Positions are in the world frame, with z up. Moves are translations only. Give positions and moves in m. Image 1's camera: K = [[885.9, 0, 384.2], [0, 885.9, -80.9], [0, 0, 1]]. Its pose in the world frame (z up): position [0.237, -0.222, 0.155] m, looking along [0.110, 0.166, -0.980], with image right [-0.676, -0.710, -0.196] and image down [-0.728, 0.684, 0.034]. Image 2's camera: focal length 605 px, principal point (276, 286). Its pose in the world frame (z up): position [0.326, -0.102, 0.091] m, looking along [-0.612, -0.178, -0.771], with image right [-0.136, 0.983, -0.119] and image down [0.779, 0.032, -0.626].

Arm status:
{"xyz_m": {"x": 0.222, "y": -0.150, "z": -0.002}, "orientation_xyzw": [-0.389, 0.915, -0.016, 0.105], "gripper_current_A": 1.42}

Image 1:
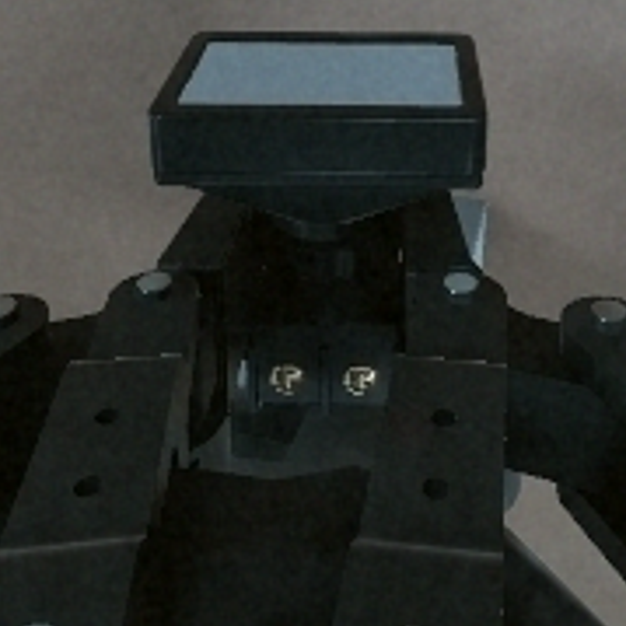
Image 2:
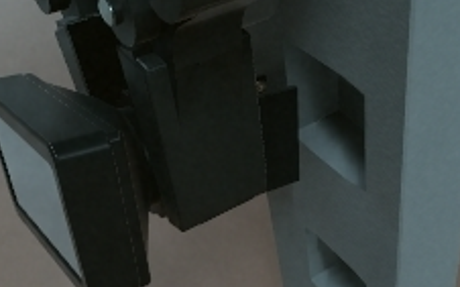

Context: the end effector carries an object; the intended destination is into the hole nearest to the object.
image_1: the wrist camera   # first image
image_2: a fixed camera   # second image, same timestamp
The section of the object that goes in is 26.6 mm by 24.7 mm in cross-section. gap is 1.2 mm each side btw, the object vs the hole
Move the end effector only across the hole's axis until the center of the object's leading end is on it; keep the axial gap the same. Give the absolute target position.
{"x": 0.235, "y": -0.139, "z": 0.005}

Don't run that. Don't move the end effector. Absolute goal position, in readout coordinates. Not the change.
{"x": 0.222, "y": -0.150, "z": -0.002}

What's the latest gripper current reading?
1.42 A
